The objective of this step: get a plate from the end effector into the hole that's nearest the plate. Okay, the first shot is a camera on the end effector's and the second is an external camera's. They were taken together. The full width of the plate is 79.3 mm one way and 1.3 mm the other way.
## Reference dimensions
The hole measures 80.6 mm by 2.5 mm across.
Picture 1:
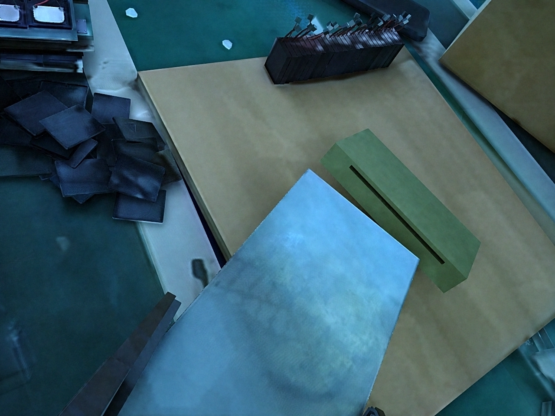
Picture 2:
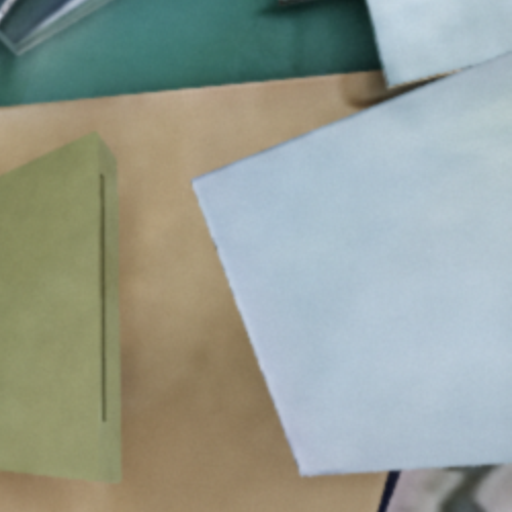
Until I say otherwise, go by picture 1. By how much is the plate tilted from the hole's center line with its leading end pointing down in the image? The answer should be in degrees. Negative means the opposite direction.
-15
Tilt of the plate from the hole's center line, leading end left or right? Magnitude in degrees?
left, 3 deg
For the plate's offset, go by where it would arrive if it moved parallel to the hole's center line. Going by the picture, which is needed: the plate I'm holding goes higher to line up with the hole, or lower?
lower
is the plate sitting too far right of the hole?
no
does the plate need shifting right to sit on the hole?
yes
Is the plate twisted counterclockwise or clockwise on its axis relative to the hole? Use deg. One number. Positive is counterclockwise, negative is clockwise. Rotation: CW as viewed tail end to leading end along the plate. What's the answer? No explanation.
1
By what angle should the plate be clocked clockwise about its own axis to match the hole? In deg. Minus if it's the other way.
1
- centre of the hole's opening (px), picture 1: (395, 213)
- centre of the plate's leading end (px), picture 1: (363, 214)
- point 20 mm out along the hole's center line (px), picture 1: (384, 224)
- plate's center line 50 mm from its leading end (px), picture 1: (328, 273)
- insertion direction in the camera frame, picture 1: [0.53, -0.31, 0.79]
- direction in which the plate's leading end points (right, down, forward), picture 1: [0.47, -0.55, 0.69]
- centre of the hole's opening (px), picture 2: (103, 291)
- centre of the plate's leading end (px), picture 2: (239, 310)
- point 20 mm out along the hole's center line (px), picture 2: (183, 275)
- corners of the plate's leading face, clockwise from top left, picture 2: (190, 179), (301, 475), (300, 475), (190, 182)
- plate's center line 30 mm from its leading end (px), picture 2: (430, 263)
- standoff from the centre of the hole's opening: 30.8 mm
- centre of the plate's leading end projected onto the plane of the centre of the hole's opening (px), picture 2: (102, 329)
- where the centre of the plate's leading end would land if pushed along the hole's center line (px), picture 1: (382, 198)
